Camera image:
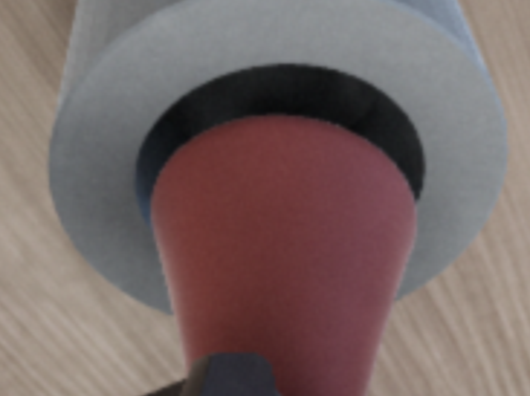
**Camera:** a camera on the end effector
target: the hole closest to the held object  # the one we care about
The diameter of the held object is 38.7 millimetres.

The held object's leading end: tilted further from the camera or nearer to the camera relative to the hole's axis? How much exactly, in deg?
nearer, 1 degree
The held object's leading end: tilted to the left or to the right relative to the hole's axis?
right
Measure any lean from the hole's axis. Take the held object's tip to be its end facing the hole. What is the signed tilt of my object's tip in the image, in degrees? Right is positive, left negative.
8°
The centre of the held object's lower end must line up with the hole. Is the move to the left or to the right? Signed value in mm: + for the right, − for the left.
0
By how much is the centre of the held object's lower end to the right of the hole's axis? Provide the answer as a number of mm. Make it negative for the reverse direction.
0
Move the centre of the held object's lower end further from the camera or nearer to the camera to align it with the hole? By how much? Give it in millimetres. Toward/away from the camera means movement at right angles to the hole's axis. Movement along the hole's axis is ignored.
nearer, 2 mm
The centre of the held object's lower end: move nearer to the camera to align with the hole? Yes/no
yes
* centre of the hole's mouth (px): (280, 183)
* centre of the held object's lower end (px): (283, 209)
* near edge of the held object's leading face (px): (272, 108)
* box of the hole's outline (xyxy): [134, 63, 424, 283]
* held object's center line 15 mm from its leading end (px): (277, 287)
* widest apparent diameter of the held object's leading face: 260 px
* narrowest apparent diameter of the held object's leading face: 184 px
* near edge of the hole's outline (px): (267, 64)
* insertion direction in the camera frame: [-0.06, -0.59, 0.81]
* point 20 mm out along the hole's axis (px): (291, 283)
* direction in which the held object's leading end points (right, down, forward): [0.07, -0.61, 0.79]
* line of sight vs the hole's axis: 42 degrees
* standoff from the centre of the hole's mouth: 3 mm
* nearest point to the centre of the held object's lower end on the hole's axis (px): (282, 197)
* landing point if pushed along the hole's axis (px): (281, 195)
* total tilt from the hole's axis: 8 degrees
